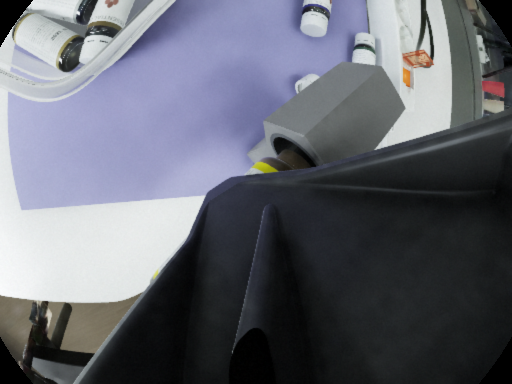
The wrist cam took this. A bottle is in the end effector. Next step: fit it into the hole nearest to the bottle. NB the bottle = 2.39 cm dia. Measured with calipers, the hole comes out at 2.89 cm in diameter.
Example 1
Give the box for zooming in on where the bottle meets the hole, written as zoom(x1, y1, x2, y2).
zoom(250, 80, 370, 200)
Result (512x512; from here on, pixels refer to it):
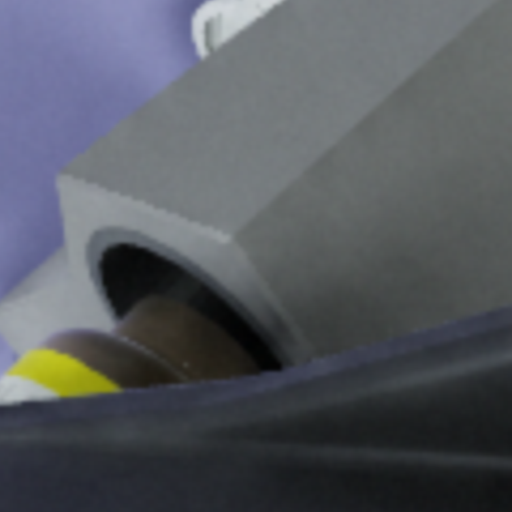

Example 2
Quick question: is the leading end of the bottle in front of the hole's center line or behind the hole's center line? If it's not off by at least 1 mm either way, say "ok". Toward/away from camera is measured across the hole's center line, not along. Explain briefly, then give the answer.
Leading end at x=203, y=362, hole at x=203, y=360
Gap along the axis ≈ 2.4 mm
Pushed straight in, it lands at x=221, y=345
Its miss has a component of 23.2 px toward the viewer
Scale that way ≈ 3.64 px/mm
Offset = 23.2 / 3.64 = 6.4 mm
Final answer: in front

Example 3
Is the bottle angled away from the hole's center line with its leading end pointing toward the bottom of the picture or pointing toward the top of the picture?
up

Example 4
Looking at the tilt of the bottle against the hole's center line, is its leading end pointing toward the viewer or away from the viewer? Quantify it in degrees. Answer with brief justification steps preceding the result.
If it were straight, the bottle would be seen about 71° from end-on
It's seen about 67° from end-on
Its back end leans 71 - 67 = 4° toward the viewer, so its leading end points away from the viewer
Final answer: 4° away

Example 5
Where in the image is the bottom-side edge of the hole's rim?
x=303, y=468

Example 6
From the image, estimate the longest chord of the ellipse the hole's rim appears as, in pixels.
297

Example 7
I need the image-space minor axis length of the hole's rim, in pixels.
100

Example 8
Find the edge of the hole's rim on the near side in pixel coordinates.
x=245, y=320

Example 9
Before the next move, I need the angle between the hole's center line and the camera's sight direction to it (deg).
71

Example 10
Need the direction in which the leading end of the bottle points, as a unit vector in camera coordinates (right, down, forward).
[0.67, -0.72, 0.17]
